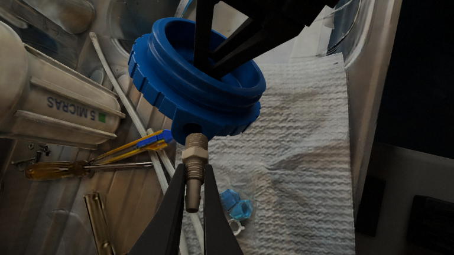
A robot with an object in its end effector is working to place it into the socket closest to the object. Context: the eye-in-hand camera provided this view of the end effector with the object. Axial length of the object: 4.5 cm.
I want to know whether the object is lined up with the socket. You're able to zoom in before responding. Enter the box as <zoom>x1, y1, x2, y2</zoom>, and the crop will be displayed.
<zoom>150, 100, 300, 250</zoom>
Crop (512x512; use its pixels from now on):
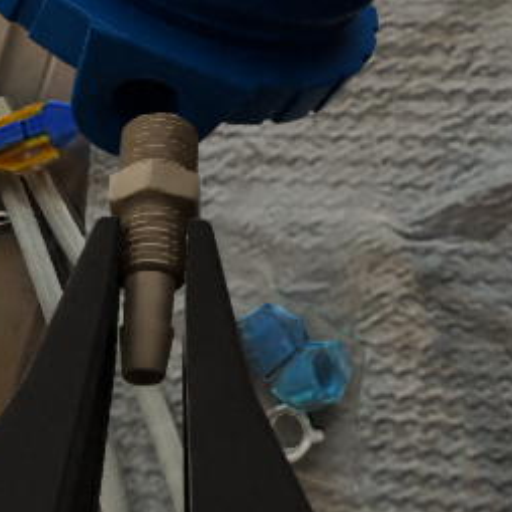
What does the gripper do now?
Swing the object's rear end 8° to the near side, pivoting on its leading end. Shift the object 3.3 mm left and 7.9 mm to the far side. Then guide it straight in.
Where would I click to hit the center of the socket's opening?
[143, 111]
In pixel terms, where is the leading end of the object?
[160, 135]
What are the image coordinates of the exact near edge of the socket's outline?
[145, 77]
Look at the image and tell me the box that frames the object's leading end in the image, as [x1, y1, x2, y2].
[121, 110, 198, 157]
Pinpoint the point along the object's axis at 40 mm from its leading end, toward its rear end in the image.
[145, 349]
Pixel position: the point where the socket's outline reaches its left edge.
[98, 109]
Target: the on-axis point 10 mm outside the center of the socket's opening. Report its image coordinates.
[141, 148]
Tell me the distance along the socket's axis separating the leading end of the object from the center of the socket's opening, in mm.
14.5 mm
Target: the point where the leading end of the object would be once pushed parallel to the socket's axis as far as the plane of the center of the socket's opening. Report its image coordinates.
[163, 81]
